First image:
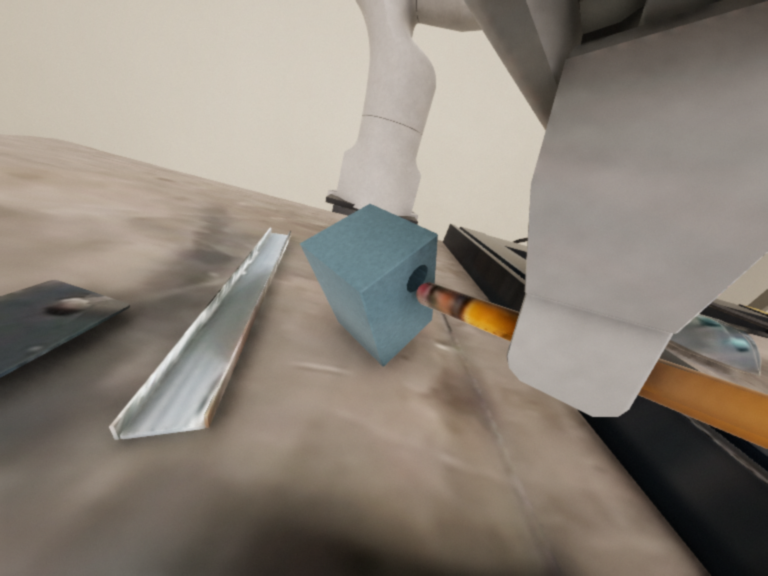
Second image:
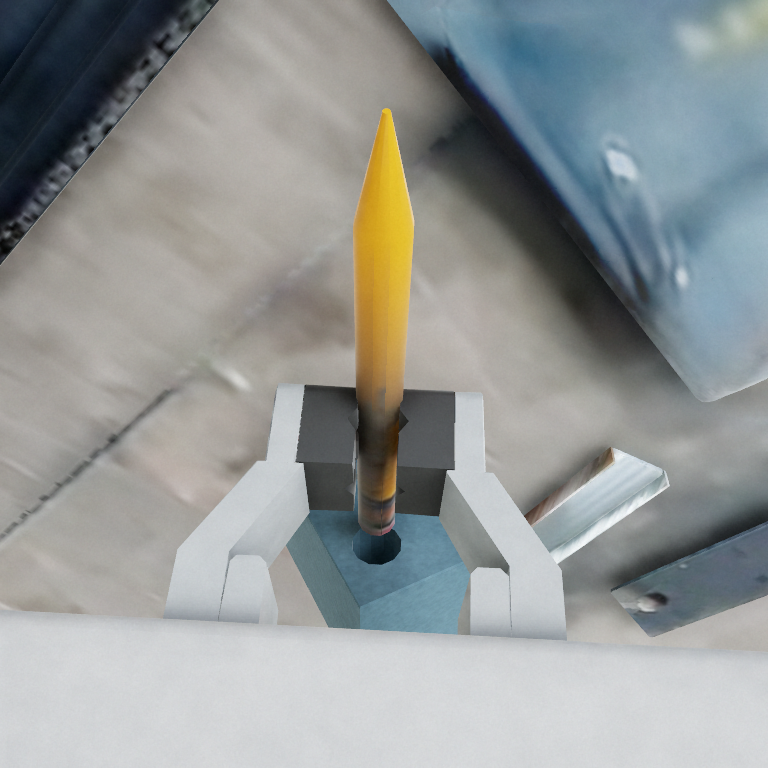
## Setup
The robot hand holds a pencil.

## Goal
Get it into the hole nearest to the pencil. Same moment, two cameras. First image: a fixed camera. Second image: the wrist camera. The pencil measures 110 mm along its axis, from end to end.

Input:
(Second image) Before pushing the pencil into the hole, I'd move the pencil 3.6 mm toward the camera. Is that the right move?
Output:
Not yet. Tilt the pencil's tail end 13° away from the camera, pivoting on its leading end. Then make that move, and guide it straight in.
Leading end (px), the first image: [421, 291]
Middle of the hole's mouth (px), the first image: [417, 278]
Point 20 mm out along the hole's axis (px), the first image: [466, 309]
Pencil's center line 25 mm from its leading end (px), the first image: [492, 318]
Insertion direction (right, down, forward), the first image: [-0.68, -0.49, 0.55]
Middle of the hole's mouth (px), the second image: [376, 544]
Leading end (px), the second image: [376, 522]
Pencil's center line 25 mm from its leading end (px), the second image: [377, 468]
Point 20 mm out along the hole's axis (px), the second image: [377, 485]
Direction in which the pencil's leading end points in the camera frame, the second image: [-0.02, 0.57, 0.82]
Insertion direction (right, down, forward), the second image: [-0.01, 0.74, 0.67]
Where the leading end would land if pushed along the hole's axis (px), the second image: [376, 531]
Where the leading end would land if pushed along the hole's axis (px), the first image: [414, 287]
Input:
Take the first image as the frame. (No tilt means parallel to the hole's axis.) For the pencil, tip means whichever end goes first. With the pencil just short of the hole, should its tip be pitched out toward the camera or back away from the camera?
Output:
Out toward the camera
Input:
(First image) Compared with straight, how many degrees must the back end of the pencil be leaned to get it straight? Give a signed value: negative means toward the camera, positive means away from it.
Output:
+7°
